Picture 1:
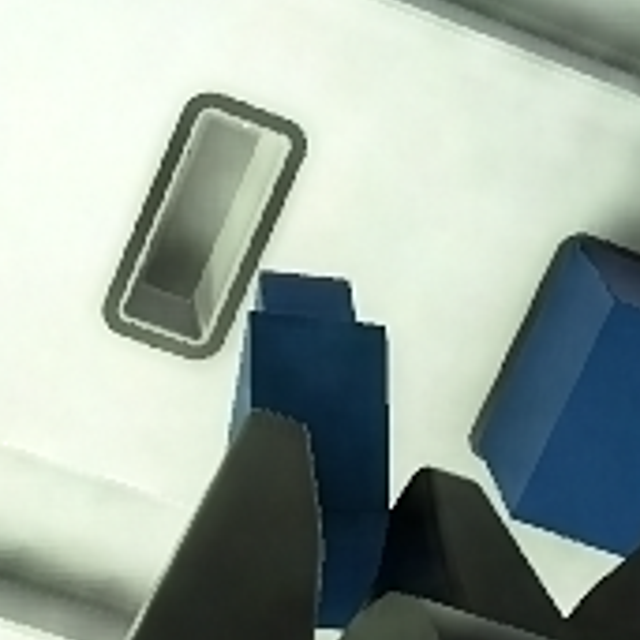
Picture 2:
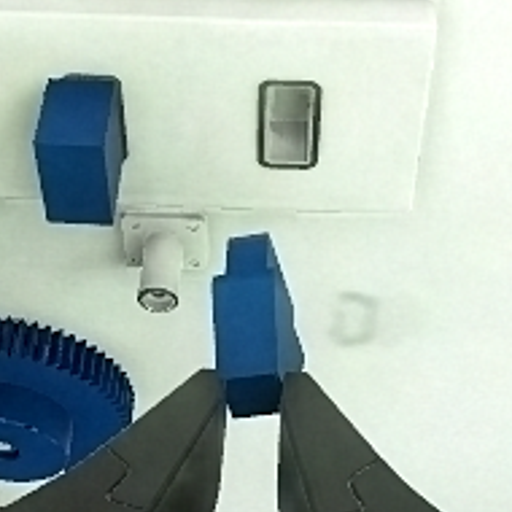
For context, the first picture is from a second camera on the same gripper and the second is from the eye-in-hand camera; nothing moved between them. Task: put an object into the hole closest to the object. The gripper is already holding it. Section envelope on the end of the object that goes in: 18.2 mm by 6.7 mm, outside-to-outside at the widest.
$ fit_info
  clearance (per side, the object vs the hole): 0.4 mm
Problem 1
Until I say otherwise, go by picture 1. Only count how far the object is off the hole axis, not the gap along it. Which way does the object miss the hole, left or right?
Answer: right
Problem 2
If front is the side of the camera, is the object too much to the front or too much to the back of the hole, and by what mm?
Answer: Too much to the back, 2.0 mm.
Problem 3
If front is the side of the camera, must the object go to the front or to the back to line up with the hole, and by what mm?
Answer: To the front, 2.0 mm.
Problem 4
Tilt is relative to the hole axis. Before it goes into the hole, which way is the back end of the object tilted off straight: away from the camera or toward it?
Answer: The back end is tilted 6.1° away from the camera.
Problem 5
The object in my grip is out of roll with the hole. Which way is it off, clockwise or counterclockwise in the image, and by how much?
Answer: Counterclockwise, by 14.9°.
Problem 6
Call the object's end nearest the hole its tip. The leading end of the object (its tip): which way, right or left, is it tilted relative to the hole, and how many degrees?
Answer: Right, 4.7°
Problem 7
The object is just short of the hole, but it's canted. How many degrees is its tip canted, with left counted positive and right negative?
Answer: -4.7°
